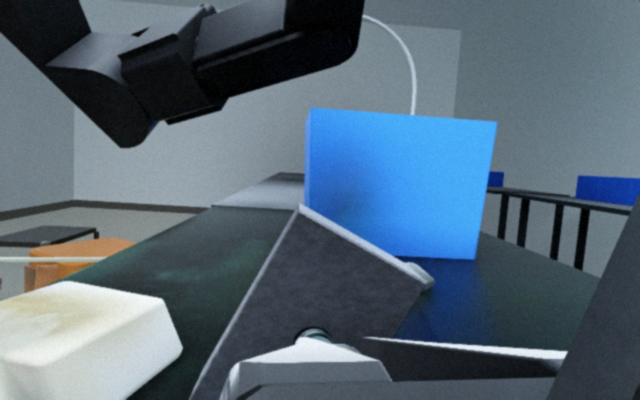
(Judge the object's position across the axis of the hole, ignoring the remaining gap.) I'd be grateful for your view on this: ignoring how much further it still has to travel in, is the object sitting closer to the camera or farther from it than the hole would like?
closer

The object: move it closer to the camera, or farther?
Farther

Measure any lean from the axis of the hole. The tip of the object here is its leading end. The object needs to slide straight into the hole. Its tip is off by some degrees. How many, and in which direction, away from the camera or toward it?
9 degrees, away from the camera.

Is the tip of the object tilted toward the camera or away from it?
away

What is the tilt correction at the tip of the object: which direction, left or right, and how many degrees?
Right, 10°
